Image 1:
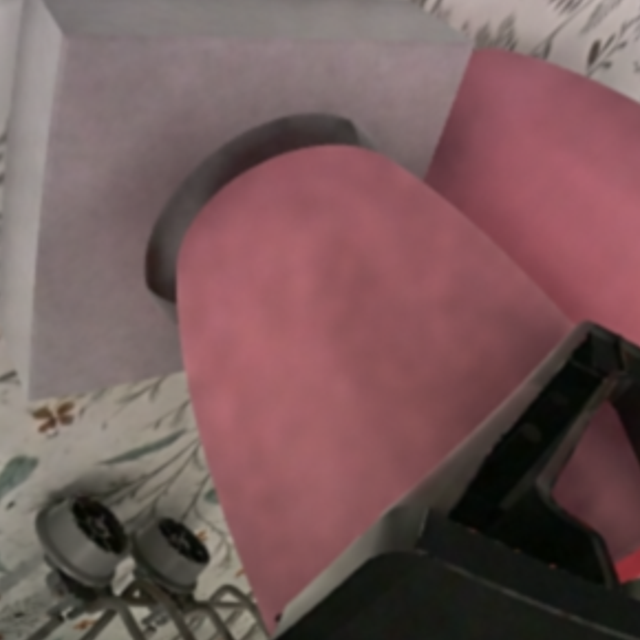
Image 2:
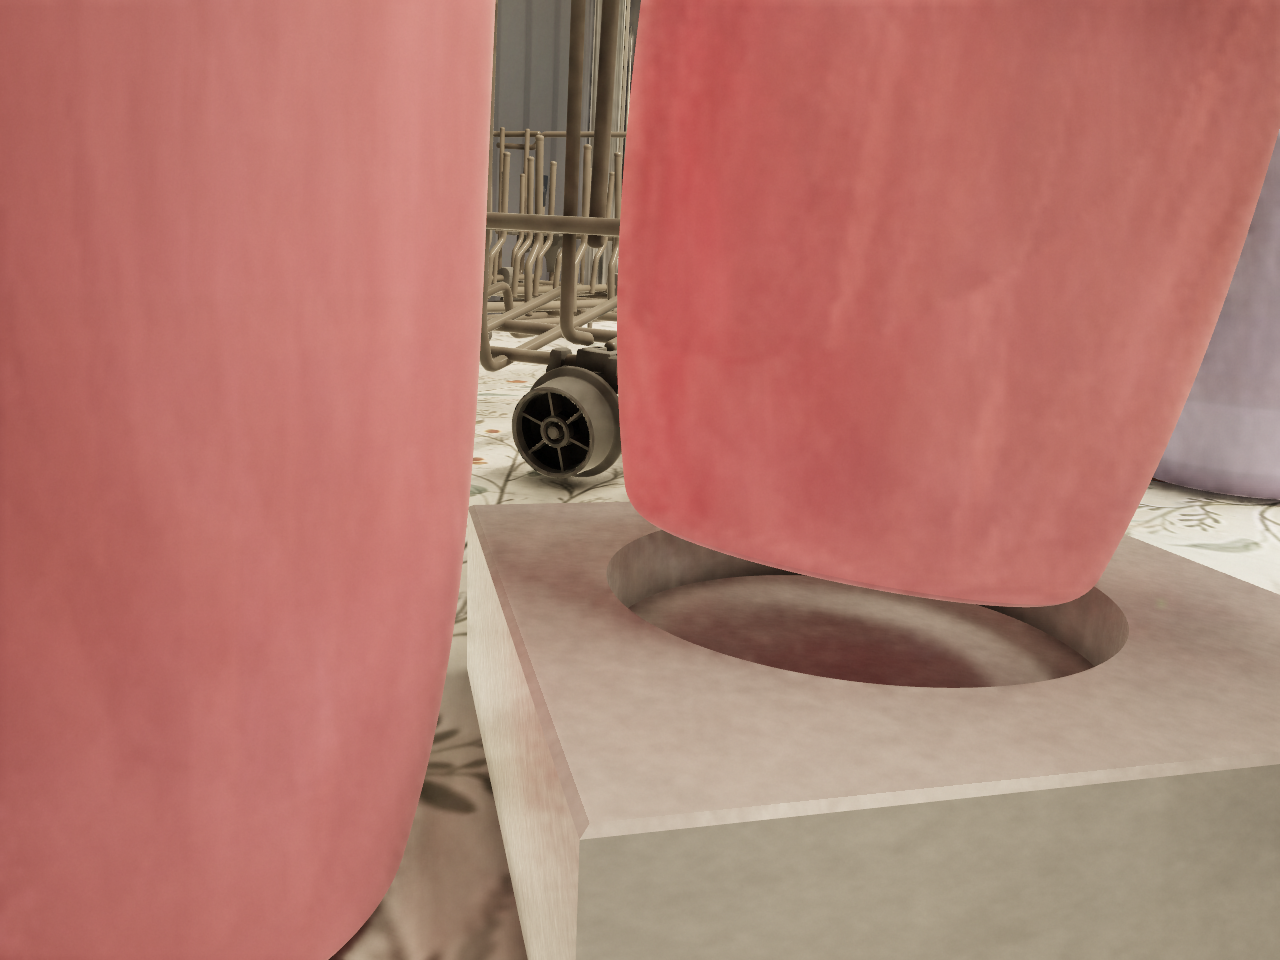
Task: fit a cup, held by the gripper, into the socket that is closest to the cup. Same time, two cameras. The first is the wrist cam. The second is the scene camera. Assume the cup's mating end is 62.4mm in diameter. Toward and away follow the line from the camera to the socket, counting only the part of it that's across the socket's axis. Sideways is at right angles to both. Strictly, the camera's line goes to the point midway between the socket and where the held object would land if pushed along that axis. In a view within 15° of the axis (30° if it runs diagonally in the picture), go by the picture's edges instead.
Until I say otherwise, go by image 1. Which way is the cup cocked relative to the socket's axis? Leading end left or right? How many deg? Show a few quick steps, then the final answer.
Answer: Leading end at [294, 236]
50 mm back along its center line: [390, 406]
If it were straight, that would be at [429, 383]
The difference has a component of 44.0 px left
At about 5.09 px/mm, that's 44.0 / 5.09 = 8.6 mm
Its tail end leans asin(8.6 / 50) = 10° that way, so its leading end points right
=> 10 degrees right

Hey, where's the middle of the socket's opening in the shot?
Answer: [272, 232]

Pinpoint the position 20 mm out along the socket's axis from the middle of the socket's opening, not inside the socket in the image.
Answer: [318, 286]

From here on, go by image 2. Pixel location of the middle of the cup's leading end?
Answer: [845, 552]

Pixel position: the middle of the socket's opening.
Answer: [854, 581]

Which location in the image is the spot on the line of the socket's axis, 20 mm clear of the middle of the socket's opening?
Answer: [868, 432]

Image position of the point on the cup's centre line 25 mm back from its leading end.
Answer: [883, 360]

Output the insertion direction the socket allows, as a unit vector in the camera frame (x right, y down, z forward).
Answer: [-0.04, 0.97, 0.22]

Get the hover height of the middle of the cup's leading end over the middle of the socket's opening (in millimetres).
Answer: 4.6

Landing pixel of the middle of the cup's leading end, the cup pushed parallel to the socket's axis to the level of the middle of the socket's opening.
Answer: [842, 587]

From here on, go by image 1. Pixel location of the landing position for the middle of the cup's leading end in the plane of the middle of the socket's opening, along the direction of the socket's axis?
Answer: [284, 224]

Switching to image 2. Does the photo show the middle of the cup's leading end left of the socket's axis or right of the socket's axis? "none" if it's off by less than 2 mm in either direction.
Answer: none

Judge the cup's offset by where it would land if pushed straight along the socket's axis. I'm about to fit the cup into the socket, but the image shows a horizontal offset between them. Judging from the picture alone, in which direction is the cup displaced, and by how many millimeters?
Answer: Left, 1.5 mm.
